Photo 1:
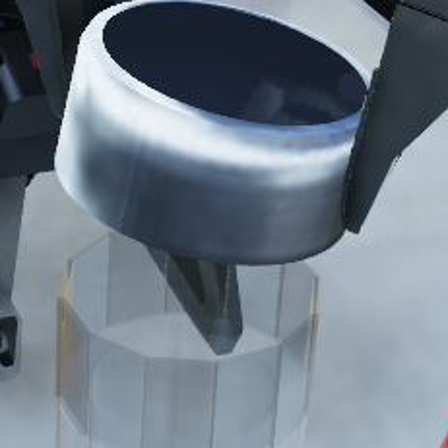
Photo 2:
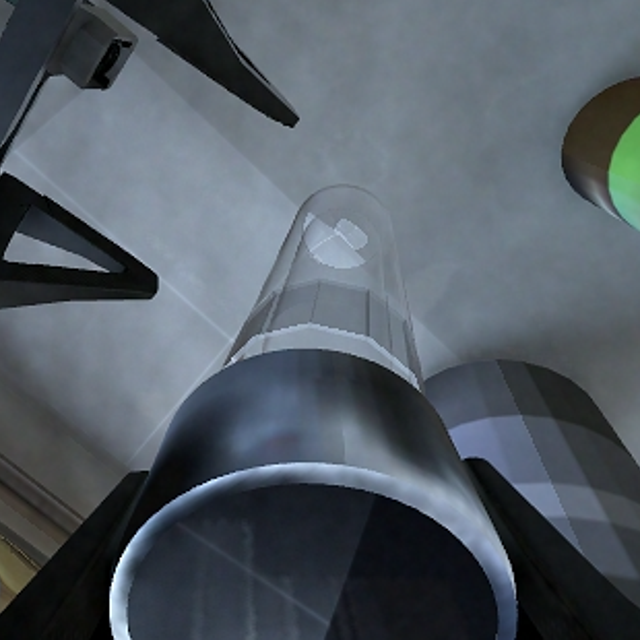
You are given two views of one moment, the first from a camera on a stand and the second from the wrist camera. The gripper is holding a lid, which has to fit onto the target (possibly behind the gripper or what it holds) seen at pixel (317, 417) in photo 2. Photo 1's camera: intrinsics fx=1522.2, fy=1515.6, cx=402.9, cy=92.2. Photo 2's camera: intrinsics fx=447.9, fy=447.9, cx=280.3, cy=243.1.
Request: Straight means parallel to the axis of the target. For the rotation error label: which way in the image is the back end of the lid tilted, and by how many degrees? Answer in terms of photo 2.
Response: Right, 8°

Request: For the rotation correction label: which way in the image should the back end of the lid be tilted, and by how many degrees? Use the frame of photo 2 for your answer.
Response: Left, 8°

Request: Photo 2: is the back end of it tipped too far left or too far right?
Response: right

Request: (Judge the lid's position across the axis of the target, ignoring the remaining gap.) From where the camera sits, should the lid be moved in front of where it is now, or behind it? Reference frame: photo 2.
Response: behind

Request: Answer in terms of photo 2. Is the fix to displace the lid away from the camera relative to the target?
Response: Yes

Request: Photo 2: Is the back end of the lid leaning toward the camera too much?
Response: Yes
